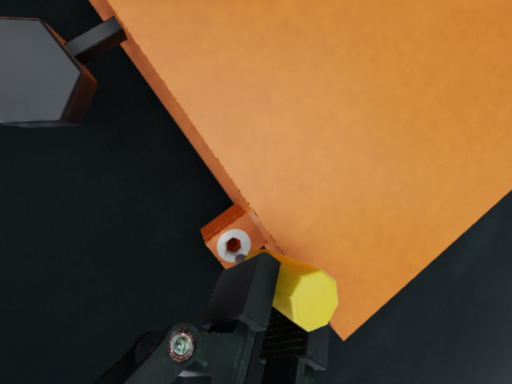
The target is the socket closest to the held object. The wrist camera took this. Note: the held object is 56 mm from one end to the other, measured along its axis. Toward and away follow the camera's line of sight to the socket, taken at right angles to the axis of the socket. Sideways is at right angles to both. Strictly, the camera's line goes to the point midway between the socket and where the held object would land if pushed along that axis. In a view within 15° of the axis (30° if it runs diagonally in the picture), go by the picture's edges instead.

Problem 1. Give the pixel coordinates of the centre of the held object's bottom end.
(237, 257)

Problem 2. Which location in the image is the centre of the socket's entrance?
(234, 245)

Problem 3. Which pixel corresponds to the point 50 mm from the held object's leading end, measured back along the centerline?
(302, 293)

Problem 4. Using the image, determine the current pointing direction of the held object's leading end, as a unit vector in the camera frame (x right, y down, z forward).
[-0.40, 0.04, 0.91]

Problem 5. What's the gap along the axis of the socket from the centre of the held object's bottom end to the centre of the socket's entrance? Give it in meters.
0.0020 m

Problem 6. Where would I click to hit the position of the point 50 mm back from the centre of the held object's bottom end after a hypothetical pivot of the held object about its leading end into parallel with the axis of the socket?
(281, 334)

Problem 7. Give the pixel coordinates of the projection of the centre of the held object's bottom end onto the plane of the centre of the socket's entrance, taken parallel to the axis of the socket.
(236, 256)

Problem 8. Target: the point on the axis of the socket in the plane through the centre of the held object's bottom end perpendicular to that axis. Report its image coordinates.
(235, 247)

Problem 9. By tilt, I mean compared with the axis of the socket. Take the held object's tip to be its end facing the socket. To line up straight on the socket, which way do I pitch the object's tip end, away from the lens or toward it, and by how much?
Toward the lens, 6.4°

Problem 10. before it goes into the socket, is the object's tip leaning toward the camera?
no

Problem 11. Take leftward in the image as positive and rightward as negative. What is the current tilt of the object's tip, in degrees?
11.6°

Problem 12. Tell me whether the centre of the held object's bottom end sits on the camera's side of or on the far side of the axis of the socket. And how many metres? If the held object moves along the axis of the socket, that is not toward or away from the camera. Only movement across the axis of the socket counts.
far side, 0.0047 m
